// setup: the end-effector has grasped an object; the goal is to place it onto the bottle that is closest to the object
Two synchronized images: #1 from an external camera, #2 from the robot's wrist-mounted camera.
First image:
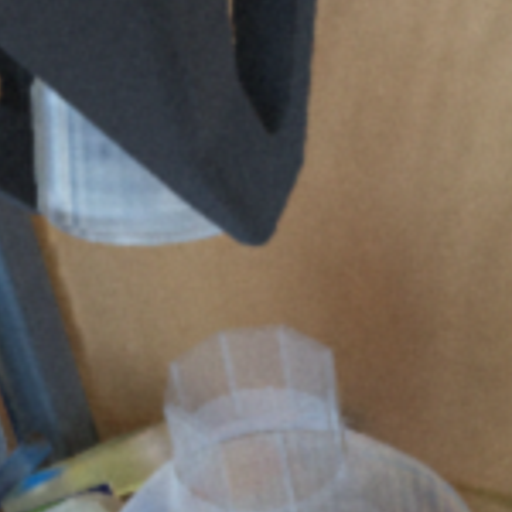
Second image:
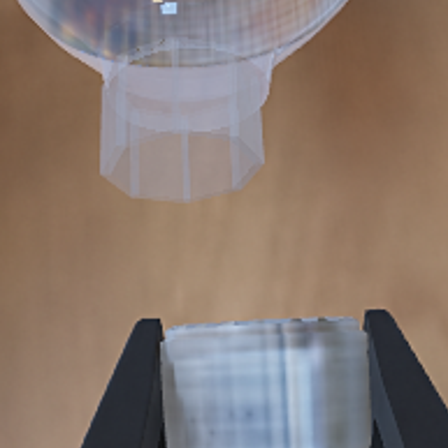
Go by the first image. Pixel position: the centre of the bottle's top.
(248, 377)
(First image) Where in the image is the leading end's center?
(152, 214)
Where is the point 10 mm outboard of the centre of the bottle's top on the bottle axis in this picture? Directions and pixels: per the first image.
(236, 319)
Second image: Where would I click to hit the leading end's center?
(262, 322)
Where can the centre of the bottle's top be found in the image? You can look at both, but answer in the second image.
(181, 168)
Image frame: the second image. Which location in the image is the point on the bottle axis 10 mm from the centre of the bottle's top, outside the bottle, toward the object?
(183, 230)
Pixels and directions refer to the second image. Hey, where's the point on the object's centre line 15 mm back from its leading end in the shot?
(268, 428)
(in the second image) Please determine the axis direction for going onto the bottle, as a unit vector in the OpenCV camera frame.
[-0.10, -0.95, 0.28]
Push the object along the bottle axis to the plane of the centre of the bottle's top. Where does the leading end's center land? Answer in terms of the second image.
(251, 169)
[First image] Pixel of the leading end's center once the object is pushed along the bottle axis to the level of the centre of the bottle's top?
(186, 357)
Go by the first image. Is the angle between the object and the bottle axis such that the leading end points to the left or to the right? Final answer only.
Left
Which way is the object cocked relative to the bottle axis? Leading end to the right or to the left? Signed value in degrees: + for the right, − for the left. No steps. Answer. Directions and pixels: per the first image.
-10
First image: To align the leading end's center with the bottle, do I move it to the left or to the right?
Right
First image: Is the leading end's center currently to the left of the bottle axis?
Yes
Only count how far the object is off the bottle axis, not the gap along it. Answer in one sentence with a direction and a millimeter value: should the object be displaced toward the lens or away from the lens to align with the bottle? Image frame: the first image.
It should be displaced 7 mm toward the lens.
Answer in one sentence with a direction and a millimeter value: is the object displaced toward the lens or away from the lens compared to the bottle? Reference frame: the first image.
It is displaced 7 mm away from the lens.
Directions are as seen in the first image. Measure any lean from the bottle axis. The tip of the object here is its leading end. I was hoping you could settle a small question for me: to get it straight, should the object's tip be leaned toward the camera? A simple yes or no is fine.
No
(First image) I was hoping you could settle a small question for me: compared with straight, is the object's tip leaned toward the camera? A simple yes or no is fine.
Yes
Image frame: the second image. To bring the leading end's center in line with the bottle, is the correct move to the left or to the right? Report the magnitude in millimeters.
Left, 10 mm
